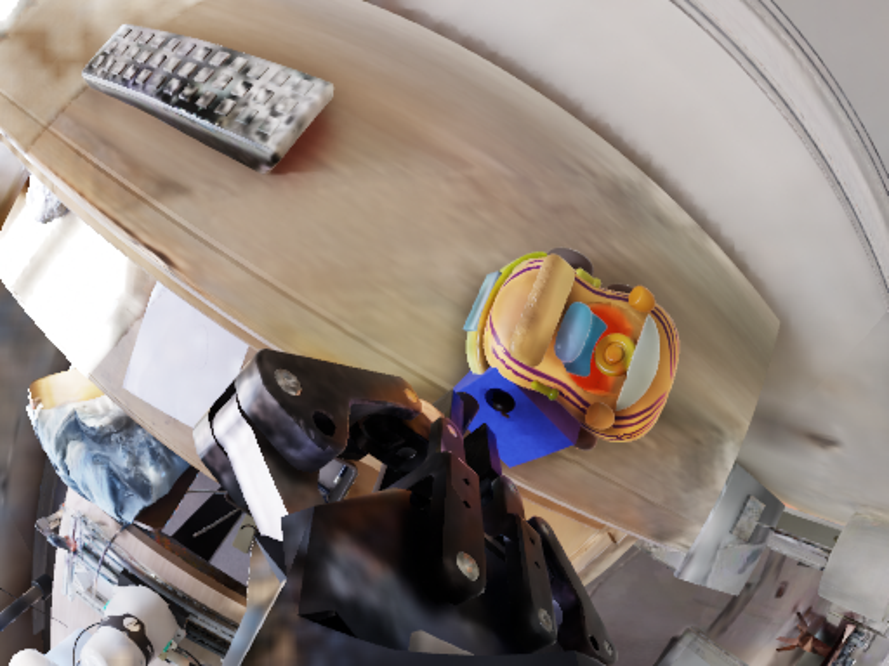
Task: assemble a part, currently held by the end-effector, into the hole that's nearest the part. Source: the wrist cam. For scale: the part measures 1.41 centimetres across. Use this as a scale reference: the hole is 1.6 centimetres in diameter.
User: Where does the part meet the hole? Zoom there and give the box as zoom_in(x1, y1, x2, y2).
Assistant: zoom_in(400, 320, 580, 500)
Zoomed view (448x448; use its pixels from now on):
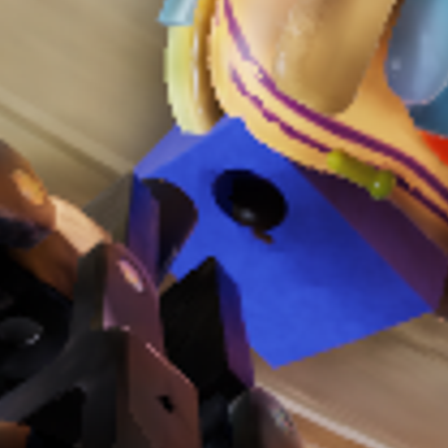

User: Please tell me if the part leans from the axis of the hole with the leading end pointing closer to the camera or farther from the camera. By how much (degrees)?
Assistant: 0.3° farther

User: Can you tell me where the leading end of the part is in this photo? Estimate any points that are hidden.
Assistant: (165, 205)

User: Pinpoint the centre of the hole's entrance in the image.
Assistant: (249, 200)

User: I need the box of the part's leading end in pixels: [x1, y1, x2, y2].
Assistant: [131, 176, 199, 232]

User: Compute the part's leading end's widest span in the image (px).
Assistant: 74

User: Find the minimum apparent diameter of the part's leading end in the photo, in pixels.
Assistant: 47

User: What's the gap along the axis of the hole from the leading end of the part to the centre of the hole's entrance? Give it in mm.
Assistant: 12 mm

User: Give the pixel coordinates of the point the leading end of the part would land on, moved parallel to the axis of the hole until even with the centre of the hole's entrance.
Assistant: (190, 165)
